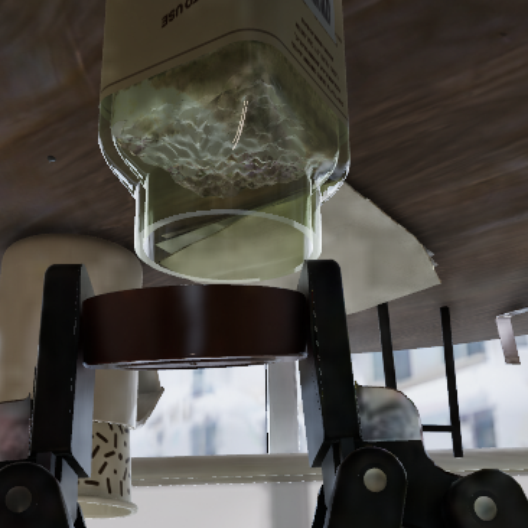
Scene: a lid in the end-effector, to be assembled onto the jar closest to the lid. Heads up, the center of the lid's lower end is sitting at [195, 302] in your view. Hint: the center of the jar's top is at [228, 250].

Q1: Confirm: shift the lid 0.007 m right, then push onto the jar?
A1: No. Tilt the lid's tail end 3 degrees left and 11 degrees towards the camera, pivoting on its leading end. Then make that move, and push it straight on.
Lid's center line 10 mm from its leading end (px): [197, 351]
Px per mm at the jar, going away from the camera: 1.9
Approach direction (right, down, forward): [-0.02, -0.96, 0.29]
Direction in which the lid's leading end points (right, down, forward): [-0.05, -0.99, 0.10]
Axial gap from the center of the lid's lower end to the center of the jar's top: 0.011 m
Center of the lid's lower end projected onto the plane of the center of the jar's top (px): [196, 250]
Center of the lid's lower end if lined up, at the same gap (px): [228, 302]
